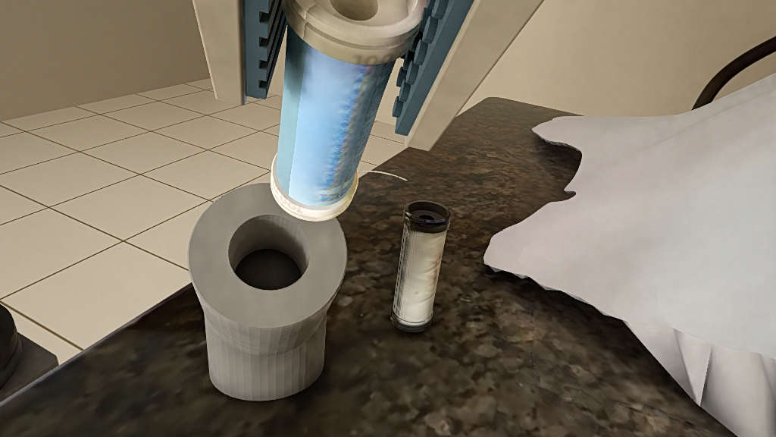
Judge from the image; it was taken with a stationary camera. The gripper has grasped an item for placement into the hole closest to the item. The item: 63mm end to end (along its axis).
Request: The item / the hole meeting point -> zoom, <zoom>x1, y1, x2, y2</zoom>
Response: <zoom>100, 20, 510, 430</zoom>
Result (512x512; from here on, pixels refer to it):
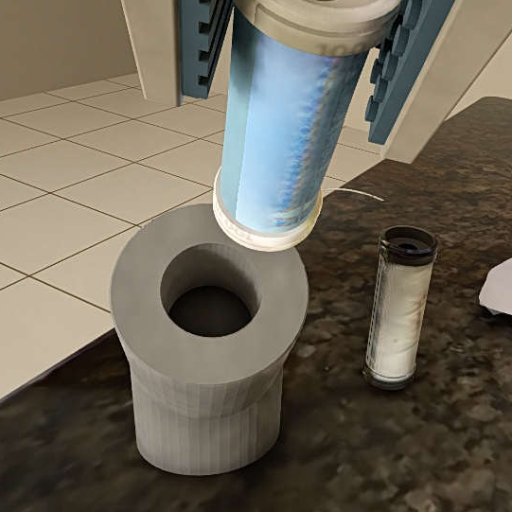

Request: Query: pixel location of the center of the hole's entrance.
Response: x=212, y=288

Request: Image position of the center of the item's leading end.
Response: x=266, y=205

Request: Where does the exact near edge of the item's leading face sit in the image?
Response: x=260, y=252

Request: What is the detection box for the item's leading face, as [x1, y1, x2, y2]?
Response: [213, 160, 317, 252]

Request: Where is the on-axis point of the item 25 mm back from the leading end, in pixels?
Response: x=282, y=132

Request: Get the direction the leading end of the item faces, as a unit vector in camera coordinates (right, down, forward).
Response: [-0.23, 0.40, 0.88]

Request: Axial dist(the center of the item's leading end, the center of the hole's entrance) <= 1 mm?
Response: No

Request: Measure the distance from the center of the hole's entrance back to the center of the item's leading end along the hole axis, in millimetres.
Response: 30.8

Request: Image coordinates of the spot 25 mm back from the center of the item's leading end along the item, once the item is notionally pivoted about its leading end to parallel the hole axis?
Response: x=282, y=133

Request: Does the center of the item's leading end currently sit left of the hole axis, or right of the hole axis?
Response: Right

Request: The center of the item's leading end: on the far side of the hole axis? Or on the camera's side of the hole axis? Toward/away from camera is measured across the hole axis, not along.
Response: Far side

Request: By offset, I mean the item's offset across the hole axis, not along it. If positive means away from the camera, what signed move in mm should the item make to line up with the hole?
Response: -7.6 mm

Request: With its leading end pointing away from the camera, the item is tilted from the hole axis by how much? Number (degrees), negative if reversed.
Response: 0
